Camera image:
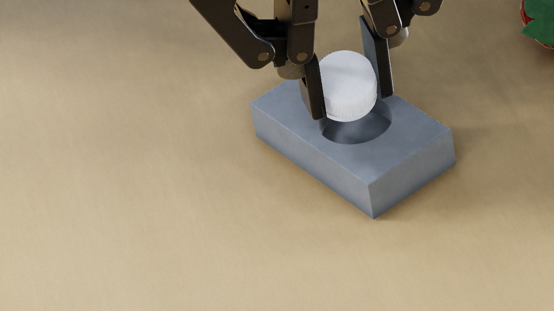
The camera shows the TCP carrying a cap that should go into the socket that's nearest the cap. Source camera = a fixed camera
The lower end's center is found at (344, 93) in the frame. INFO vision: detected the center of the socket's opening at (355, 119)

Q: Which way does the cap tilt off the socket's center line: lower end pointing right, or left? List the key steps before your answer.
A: Lower end at (344, 93)
10 mm back along its center line: (344, 83)
If it were straight, that would be at (341, 77)
The difference has a component of 2.0 px right
At about 2.09 px/mm, that's 2.0 / 2.09 = 1.0 mm
Its top leans asin(1.0 / 10) = 6° that way, so its lower end points left
Answer: Left
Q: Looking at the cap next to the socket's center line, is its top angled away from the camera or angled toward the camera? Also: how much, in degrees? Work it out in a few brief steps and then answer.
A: If it were straight, the cap would be seen about 51° from end-on
It's seen about 28° from end-on
Its top leans 51 - 28 = 23° toward the camera, so its lower end points away from the camera
Answer: Toward, 23°
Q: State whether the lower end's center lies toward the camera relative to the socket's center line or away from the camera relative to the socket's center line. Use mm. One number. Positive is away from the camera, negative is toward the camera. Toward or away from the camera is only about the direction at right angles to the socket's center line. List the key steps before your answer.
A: Lower end at (344, 93), socket at (355, 119)
Gap along the axis ≈ 11.7 mm
Pushed straight in, it lands at (347, 111)
Its miss has a component of 9.0 px away from the camera
Scale that way ≈ 1.3 px/mm
Offset = 9.0 / 1.3 = 6.9 mm
Answer: 6.9
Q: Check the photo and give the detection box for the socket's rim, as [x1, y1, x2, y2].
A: [317, 95, 392, 144]
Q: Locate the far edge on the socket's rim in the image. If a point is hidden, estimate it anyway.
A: (351, 96)
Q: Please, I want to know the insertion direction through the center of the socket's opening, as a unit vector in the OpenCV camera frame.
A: [0.16, 0.75, 0.64]
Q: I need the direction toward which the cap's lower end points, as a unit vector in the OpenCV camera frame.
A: [0.01, 0.44, 0.90]
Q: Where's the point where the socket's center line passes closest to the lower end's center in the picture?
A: (351, 101)
